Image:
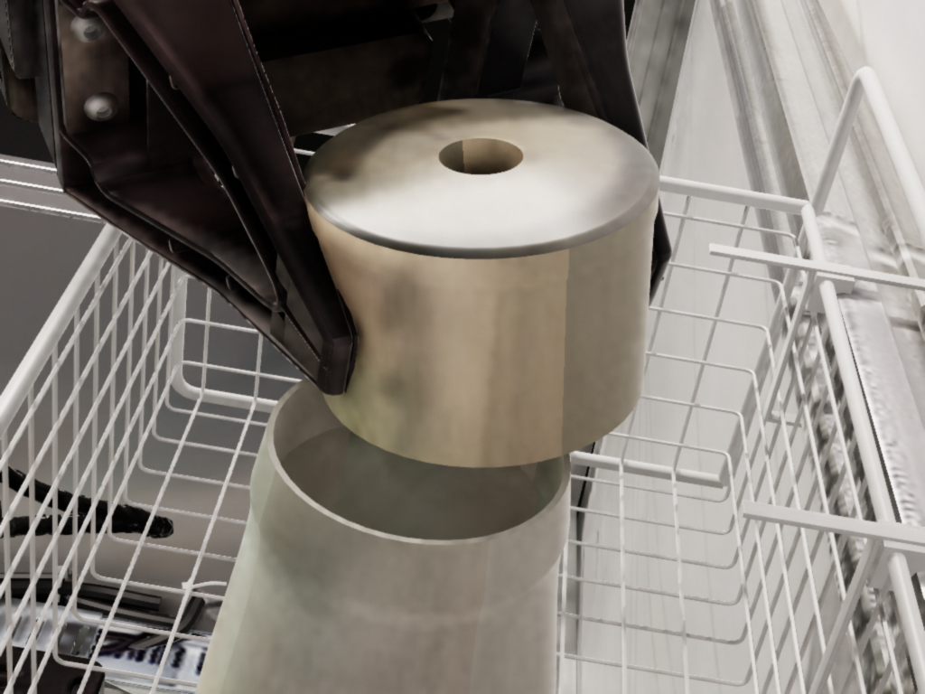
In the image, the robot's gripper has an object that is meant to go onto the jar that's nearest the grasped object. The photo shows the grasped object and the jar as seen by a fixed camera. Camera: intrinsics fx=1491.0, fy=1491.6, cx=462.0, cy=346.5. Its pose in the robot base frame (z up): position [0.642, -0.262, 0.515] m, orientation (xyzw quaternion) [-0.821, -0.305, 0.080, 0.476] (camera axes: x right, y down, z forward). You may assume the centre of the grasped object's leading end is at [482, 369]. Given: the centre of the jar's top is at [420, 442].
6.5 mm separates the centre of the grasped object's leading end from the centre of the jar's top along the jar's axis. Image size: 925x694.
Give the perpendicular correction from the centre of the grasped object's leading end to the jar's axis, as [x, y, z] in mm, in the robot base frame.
[0.2, -14.5, 0.0]

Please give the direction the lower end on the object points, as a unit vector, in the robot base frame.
[0.14, 0.10, -0.99]

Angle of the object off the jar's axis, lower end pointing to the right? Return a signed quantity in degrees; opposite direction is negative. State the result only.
+10

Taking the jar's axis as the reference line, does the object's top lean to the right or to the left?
left

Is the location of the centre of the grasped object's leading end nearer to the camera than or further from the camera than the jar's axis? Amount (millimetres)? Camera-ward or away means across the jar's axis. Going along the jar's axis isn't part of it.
12.7 mm further

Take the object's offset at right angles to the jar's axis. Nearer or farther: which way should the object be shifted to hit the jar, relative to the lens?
Nearer
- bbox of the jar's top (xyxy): [266, 356, 571, 544]
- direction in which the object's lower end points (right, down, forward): [0.01, 0.84, 0.54]
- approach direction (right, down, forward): [-0.16, 0.83, 0.53]
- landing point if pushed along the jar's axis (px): [475, 403]
